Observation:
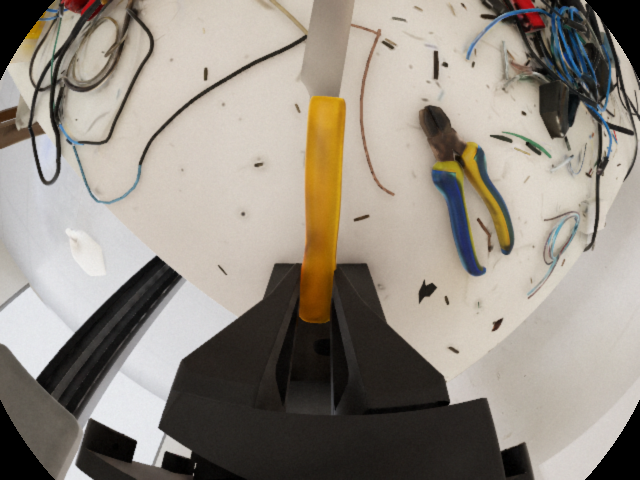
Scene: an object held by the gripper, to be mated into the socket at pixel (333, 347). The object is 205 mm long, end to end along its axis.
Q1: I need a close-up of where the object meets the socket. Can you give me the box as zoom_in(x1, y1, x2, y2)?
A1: zoom_in(210, 160, 440, 390)
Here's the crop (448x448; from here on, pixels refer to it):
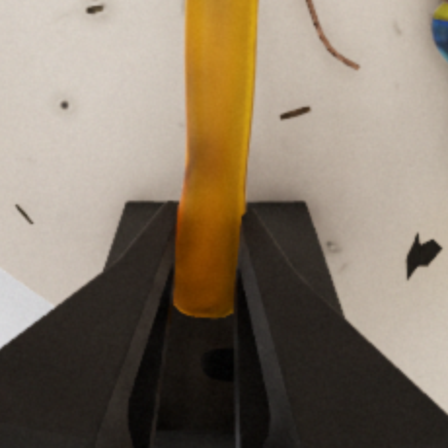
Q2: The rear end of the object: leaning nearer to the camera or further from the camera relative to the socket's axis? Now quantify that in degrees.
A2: 0 degrees
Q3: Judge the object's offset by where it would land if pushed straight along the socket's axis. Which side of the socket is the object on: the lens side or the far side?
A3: the far side
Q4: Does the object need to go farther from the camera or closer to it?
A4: Closer to the camera, by 12 mm.
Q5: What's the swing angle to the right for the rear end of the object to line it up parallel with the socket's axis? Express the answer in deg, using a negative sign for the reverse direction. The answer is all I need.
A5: -3
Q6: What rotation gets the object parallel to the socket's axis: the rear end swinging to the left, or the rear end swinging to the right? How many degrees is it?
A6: 3 degrees left
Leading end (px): [204, 310]
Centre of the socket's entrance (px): [239, 364]
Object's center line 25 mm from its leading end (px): [209, 231]
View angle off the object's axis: 48 degrees
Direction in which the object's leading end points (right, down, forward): [-0.06, 0.92, 0.40]
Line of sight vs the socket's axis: 42 degrees
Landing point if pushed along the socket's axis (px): [205, 332]
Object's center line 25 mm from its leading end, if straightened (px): [203, 231]
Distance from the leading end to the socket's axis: 0.015 m
